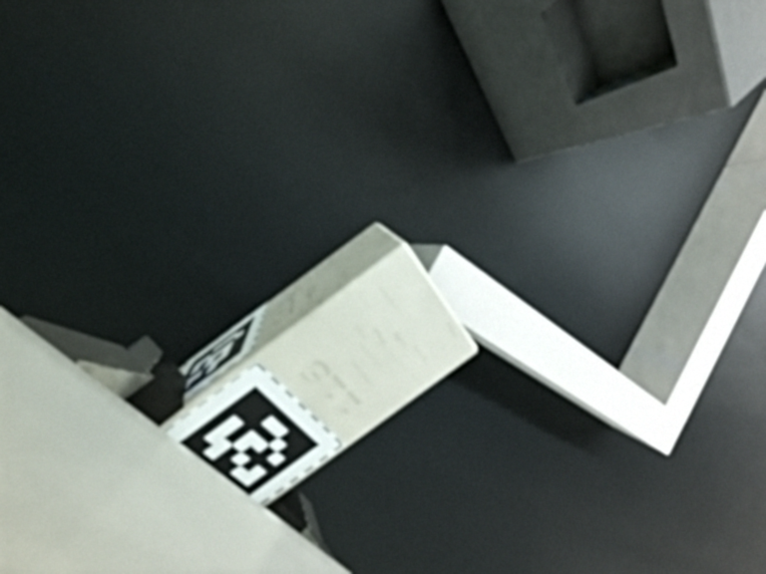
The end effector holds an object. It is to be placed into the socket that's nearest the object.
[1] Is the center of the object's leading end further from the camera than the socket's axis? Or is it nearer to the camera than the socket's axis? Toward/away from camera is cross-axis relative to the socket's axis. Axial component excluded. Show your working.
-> Leading end at [423, 279], socket at [603, 36]
Gap along the axis ≈ 88.4 mm
Pushed straight in, it lands at [647, 93]
Its miss has a component of 4.8 px nearer to the camera
Scale that way ≈ 3.87 px/mm
Offset = 4.8 / 3.87 = 1.2 mm
So: nearer
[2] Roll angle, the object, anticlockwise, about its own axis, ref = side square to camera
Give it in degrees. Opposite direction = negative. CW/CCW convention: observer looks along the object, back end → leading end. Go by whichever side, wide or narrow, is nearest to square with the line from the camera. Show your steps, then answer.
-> Across its leading end, its midline runs from [388, 229] to [453, 323]
Square to the camera, that would run from [386, 230] to [460, 329]
So it's rolled about 24° clockwise
So: -24
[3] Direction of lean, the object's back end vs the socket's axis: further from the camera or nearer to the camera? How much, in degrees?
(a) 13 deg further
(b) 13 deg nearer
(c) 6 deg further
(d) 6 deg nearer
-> a
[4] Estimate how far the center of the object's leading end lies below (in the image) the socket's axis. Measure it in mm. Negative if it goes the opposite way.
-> 20.8
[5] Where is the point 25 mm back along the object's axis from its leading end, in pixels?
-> [340, 340]
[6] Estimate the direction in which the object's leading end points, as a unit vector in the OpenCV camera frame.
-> [0.80, -0.59, -0.02]
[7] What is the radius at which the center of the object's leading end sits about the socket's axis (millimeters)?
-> 20.9
